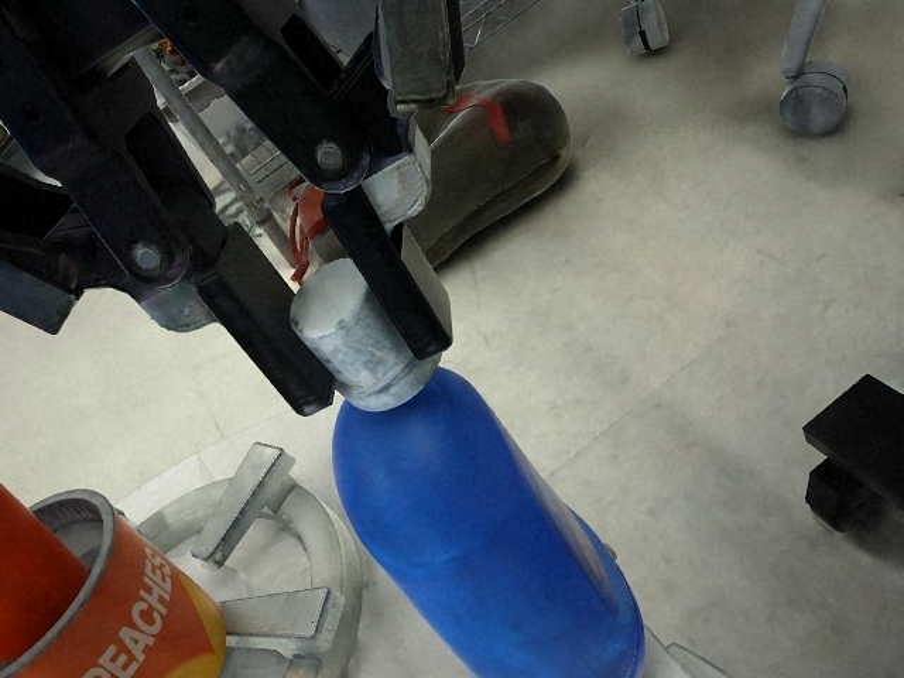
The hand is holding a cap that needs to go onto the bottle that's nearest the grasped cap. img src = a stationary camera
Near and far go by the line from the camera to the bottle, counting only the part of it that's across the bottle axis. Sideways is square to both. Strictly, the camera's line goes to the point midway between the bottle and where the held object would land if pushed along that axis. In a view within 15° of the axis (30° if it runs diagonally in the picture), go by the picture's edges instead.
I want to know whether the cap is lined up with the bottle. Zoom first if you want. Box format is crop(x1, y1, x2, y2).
crop(300, 260, 530, 490)
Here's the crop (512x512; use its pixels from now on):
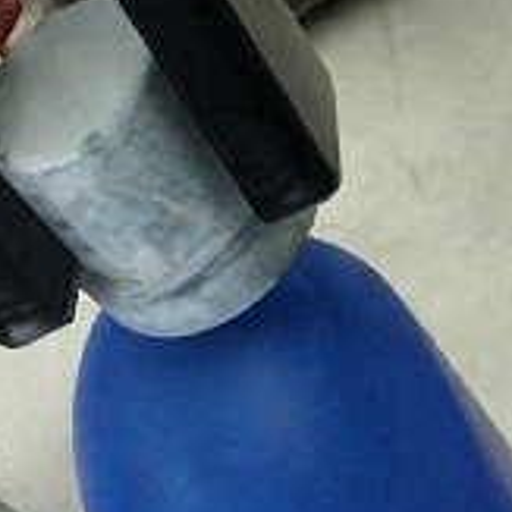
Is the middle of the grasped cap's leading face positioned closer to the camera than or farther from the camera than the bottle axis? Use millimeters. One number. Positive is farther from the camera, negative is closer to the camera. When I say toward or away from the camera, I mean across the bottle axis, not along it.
0
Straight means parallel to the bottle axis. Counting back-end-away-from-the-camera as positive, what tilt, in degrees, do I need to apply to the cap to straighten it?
5 degrees
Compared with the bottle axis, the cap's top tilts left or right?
left
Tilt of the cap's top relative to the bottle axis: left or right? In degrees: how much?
7° left
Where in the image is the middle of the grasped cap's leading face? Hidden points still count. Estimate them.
(207, 223)
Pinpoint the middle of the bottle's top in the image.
(169, 311)
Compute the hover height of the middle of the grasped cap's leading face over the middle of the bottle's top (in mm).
6
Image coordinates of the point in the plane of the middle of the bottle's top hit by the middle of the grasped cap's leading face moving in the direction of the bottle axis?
(235, 260)
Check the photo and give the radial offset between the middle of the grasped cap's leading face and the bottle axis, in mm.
8
